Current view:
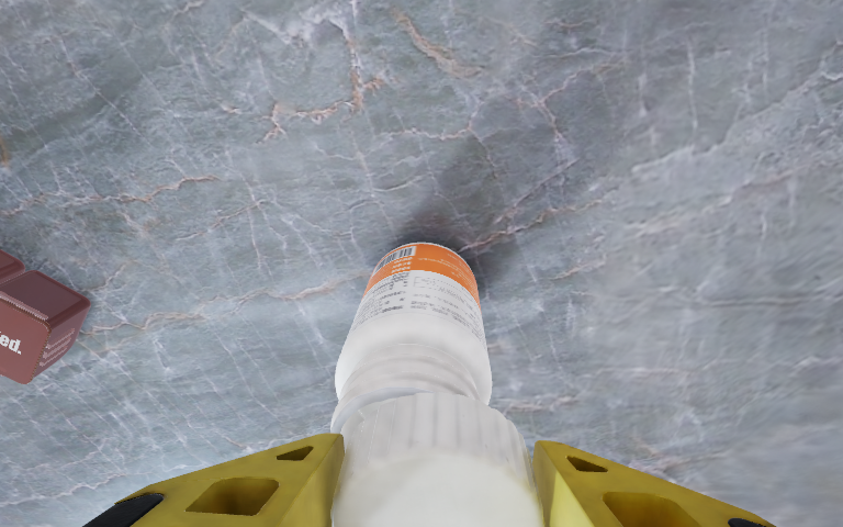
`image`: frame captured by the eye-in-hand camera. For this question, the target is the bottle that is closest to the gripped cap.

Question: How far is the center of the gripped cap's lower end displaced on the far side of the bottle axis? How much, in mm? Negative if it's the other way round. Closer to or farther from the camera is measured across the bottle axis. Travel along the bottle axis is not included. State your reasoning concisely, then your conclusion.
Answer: Leading end at (437, 467), bottle at (406, 451)
Gap along the axis ≈ 2.2 mm
Pushed straight on, it lands at (437, 459)
Its miss has a component of 6.1 px further from the camera
Scale that way ≈ 3.1 px/mm
Offset = 6.1 / 3.1 = 2.0 mm
Answer: 2.0
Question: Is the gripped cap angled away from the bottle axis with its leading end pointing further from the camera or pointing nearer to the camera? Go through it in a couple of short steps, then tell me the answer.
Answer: Leading end at (437, 467)
10 mm back along its center line: (436, 508)
If it were straight, that would be at (436, 511)
The difference has a component of 2.1 px nearer to the camera
At about 3.25 px/mm, that's 2.1 / 3.25 = 0.6 mm
Its tail end leans asin(0.6 / 10) = 3° that way, so its leading end points further from the camera
Answer: further
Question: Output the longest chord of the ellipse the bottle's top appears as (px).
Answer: 156
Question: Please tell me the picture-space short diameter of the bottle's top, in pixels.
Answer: 112
